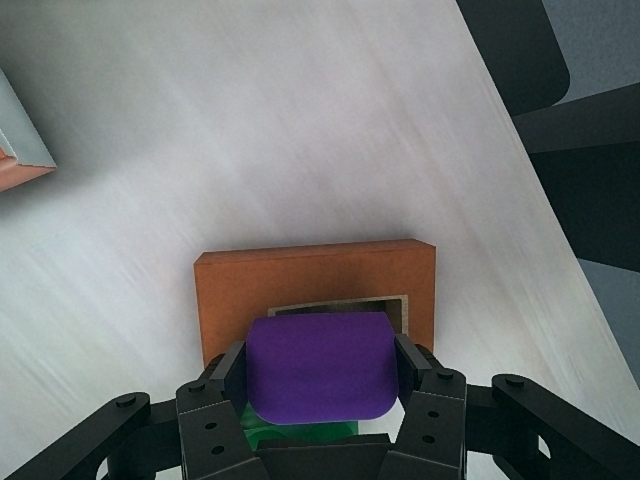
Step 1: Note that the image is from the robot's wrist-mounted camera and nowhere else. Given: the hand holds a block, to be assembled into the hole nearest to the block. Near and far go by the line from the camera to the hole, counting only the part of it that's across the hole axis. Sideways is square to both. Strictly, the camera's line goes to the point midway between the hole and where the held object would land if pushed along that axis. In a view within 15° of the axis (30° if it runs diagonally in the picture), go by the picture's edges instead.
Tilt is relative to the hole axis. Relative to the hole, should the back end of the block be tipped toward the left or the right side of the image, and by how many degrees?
Toward the right side, 9 degrees

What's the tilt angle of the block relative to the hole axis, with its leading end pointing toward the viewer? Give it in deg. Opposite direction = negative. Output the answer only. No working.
1

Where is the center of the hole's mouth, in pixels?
(341,334)

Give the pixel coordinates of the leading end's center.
(321,341)

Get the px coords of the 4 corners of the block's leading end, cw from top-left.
(254,315), (385,309), (384,367), (259,372)

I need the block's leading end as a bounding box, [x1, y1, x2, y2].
[254, 309, 385, 372]

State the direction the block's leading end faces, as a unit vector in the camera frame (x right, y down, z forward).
[-0.02, -0.24, 0.97]

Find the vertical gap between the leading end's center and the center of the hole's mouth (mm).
5 mm

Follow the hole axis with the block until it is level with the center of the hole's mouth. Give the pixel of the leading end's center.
(319,337)

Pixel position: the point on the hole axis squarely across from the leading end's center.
(343,339)
